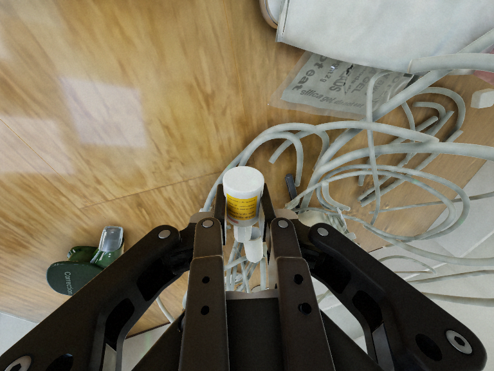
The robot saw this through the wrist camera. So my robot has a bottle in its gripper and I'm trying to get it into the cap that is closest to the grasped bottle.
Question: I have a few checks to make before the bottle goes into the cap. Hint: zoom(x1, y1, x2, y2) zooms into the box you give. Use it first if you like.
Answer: zoom(200, 180, 300, 280)
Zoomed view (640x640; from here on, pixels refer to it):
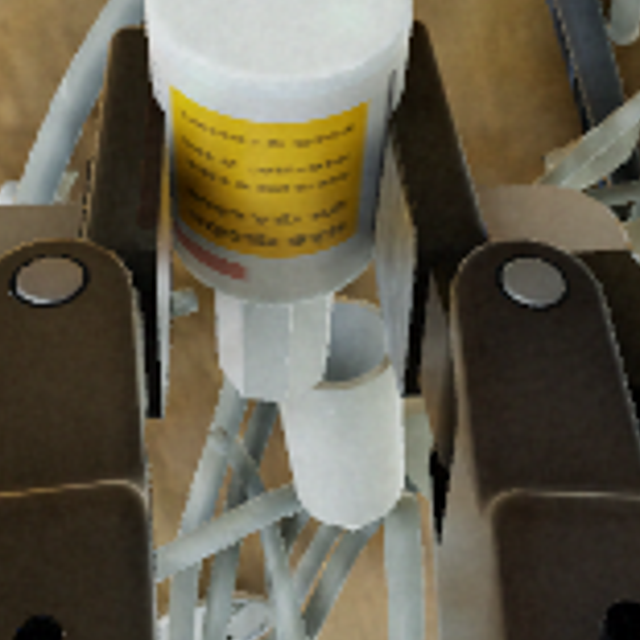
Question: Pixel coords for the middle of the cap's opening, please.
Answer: [333, 341]
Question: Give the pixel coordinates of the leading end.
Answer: [274, 353]
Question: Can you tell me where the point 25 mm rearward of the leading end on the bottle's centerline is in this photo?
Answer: [275, 240]
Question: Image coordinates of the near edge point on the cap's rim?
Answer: [340, 382]
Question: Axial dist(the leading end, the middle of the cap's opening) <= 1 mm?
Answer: no
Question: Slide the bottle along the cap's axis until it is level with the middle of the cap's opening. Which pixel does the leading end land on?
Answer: [280, 396]
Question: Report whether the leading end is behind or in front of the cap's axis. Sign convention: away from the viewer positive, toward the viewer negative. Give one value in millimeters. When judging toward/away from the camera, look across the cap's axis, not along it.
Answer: -9.2
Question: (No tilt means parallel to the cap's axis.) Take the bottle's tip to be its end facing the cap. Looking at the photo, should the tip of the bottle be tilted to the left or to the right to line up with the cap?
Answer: To the right.
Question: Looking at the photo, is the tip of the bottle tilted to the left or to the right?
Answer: To the left.
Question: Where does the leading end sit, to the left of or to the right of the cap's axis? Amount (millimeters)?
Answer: 8.4 mm left
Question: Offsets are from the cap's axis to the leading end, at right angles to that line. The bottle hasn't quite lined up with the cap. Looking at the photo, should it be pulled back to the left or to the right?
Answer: It should be pulled back to the right.
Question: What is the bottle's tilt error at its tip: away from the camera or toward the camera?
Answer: The tip is off by 16° away from the camera.
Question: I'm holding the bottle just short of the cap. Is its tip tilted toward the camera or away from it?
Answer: Away from the camera.
